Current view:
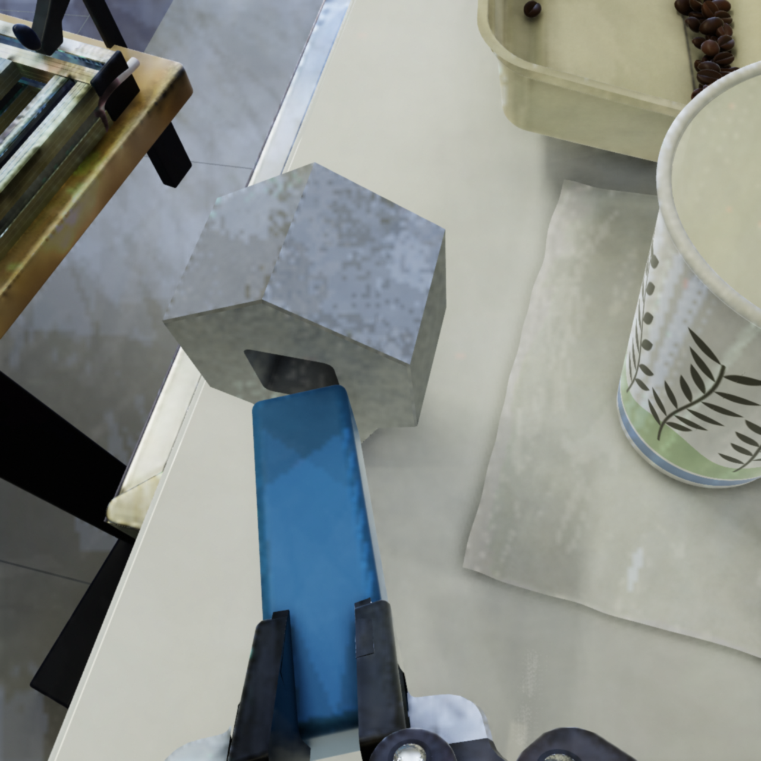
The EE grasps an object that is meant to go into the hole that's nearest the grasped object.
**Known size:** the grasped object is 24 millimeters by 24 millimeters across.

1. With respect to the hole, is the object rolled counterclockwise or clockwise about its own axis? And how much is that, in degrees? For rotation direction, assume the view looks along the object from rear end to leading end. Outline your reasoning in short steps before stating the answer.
Across its leading end, its midline runs from [263, 426] to [351, 406]
Matched to the hole, that would run from [262, 424] to [351, 408]
So it's rolled about 3° counterclockwise
So: 3° counterclockwise
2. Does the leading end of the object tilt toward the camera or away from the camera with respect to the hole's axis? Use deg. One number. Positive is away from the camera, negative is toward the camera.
20
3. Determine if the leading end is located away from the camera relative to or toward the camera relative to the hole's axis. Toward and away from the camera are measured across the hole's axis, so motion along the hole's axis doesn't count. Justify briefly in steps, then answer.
Leading end at [307, 416], hole at [296, 378]
Gap along the axis ≈ 12.0 mm
Pushed straight in, it lands at [320, 376]
Its miss has a component of 9.0 px toward the camera
Scale that way ≈ 1.43 px/mm
Offset = 9.0 / 1.43 = 6.3 mm
So: toward
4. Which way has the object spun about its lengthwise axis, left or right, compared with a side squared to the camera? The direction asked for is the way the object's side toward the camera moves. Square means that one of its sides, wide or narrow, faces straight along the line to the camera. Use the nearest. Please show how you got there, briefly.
Across its leading end, its midline runs from [263, 426] to [351, 406]
Square to the camera, that would run from [261, 421] to [351, 411]
So it's rolled about 9° left
So: left
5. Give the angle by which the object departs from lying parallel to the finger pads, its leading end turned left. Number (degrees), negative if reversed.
1
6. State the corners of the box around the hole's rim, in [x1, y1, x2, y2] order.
[241, 348, 346, 405]
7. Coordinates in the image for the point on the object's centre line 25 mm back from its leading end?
[316, 500]
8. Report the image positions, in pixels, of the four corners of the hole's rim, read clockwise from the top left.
[241, 348], [332, 364], [346, 405], [265, 389]
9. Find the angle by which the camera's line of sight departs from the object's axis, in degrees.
53
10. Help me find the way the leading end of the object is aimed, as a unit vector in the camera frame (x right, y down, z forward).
[-0.16, -0.76, 0.63]
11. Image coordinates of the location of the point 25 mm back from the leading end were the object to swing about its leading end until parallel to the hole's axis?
[277, 507]
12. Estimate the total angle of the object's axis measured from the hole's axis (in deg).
27
